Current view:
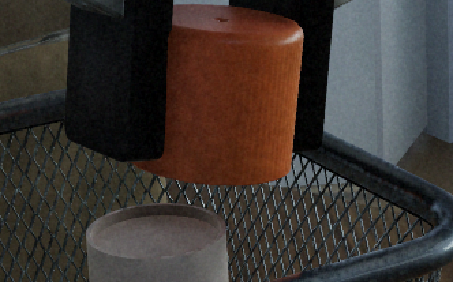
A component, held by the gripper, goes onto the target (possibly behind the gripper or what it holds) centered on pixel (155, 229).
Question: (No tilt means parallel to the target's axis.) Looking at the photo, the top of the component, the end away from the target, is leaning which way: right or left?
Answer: right
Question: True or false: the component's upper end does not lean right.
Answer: false
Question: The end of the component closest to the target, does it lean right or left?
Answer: It leans left.
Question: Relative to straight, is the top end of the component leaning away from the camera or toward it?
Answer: It leans 5 degrees away from the camera.
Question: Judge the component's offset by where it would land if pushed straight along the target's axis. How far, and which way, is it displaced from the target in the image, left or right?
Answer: 10 mm right
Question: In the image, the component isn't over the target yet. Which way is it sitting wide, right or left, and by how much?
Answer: Right, 10 mm
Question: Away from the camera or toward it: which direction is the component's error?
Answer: Away from the camera.
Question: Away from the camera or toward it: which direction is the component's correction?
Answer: Toward the camera.
